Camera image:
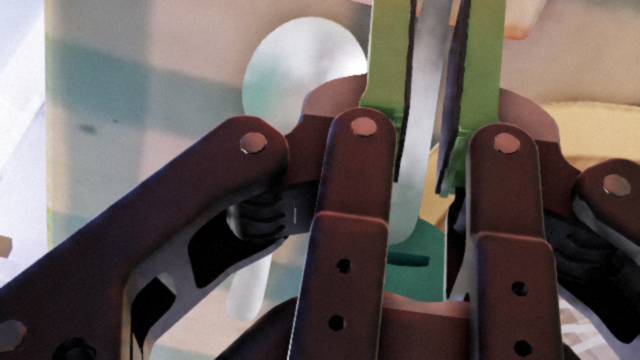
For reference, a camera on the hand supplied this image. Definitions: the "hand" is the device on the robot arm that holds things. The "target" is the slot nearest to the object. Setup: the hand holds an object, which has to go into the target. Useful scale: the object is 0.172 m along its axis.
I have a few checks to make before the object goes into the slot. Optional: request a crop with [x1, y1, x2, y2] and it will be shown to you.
[260, 80, 460, 280]
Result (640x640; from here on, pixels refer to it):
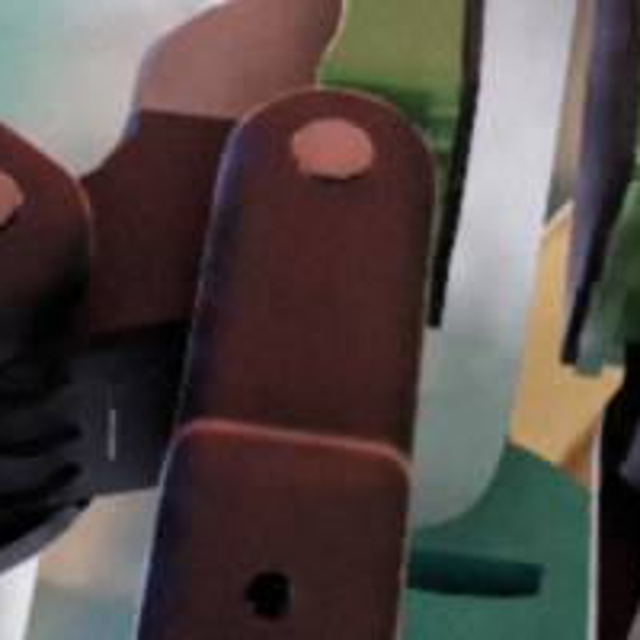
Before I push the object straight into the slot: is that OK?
No. Swing the object's back end 5° farther from the camera, pivoting on its leading end. Move the object 5.0 mm right and 4.1 mm closer to the camera. Then slide it straight in.
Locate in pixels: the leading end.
[402, 522]
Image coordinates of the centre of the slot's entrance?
[444, 573]
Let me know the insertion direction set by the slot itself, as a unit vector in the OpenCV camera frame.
[-0.06, 0.69, 0.72]
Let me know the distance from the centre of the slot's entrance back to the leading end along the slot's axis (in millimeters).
1.1 mm
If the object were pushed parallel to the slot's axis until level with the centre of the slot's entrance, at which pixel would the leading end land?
[401, 530]
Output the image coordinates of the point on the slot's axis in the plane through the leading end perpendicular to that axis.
[446, 566]
